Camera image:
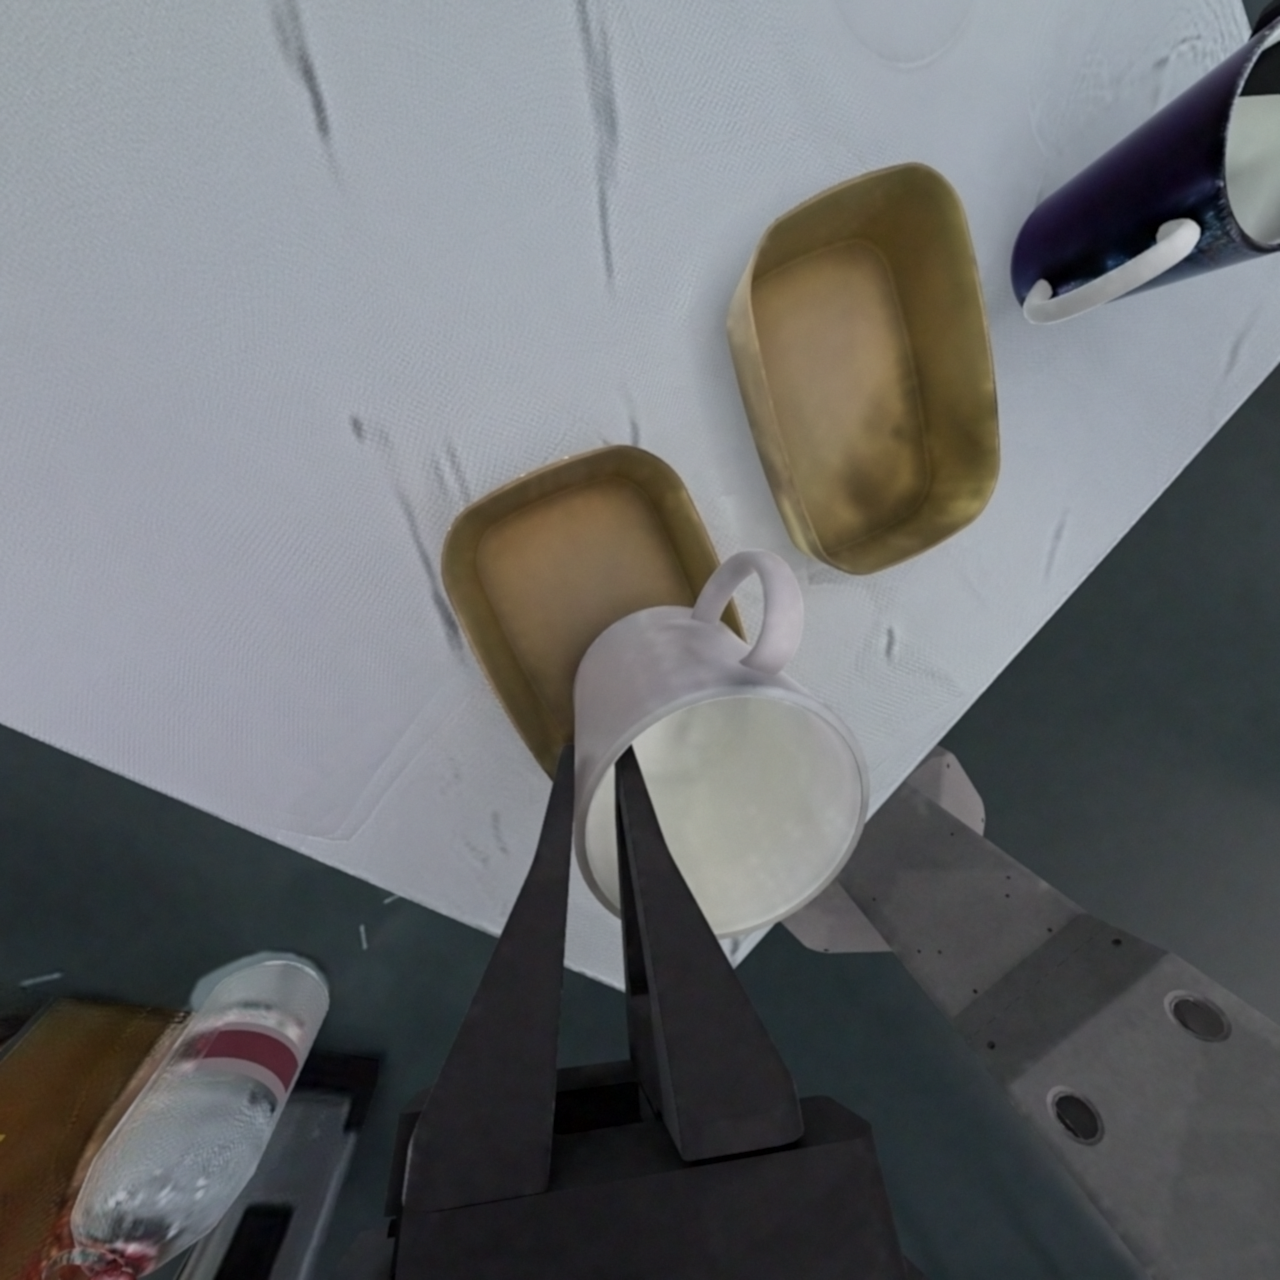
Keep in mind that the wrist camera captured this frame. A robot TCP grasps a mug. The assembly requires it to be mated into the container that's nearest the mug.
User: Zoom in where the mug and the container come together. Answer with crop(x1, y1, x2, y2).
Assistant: crop(130, 110, 910, 890)
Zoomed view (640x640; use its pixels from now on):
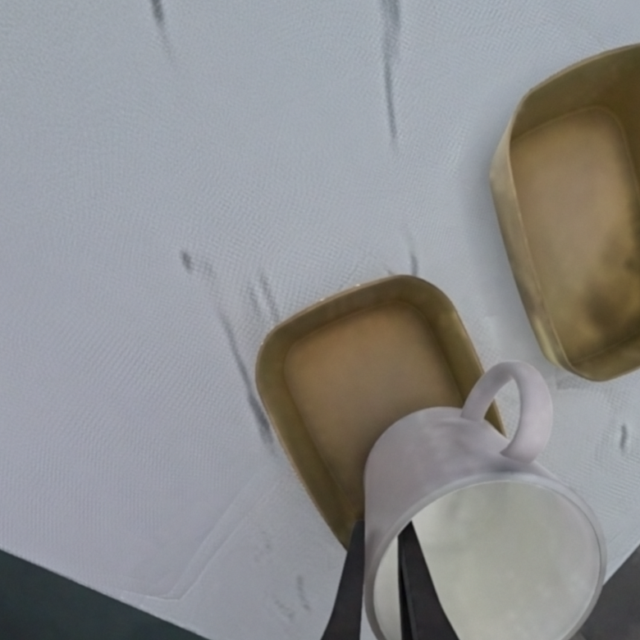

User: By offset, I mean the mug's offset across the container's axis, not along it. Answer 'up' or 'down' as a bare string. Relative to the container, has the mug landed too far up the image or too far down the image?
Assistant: down

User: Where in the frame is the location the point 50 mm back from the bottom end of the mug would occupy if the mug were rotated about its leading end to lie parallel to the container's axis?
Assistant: (467, 521)

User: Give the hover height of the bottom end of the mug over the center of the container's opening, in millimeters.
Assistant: 9.5 mm

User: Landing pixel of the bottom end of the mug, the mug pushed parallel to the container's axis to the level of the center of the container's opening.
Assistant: (435, 473)

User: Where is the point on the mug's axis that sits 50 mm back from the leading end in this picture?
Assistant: (461, 525)

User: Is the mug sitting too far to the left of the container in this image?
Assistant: No

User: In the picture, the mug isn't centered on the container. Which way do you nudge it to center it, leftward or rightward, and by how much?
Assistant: Leftward, 19.7 mm

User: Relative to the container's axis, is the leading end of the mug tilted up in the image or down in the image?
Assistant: Up

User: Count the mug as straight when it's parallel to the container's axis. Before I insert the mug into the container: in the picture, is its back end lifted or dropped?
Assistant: Dropped

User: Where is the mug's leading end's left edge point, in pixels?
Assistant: (363, 483)

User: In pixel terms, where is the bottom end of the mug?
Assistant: (439, 479)

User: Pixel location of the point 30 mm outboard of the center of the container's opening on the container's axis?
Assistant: (411, 459)

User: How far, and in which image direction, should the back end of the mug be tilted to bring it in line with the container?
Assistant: 3.0° to the right

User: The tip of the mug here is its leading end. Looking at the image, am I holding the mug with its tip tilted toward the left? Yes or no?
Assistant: No

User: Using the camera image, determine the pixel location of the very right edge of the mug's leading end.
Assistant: (510, 475)

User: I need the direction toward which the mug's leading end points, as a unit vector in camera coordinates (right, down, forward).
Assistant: [-0.15, -0.30, 0.94]

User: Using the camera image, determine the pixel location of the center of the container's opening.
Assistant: (402, 443)
